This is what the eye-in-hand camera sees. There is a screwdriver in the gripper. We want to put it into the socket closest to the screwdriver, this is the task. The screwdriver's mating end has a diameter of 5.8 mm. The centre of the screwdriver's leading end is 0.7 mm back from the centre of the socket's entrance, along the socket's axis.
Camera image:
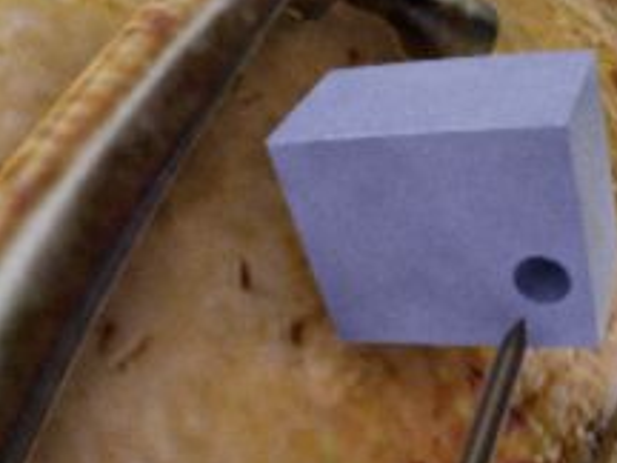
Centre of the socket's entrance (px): [541, 280]
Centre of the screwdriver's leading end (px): [522, 319]
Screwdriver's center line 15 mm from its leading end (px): [505, 372]
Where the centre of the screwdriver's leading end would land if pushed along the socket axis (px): [523, 317]
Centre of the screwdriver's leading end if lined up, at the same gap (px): [540, 282]
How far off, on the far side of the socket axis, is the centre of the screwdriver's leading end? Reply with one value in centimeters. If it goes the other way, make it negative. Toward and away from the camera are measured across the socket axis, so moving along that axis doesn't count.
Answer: +1.07
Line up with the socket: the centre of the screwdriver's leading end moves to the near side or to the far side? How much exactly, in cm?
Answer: 1.07 cm to the near side
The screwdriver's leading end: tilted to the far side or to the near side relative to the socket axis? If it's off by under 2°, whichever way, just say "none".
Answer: none
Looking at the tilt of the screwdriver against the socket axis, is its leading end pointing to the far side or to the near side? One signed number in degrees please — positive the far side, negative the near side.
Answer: 0
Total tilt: 0°
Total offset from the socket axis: 1.07 cm
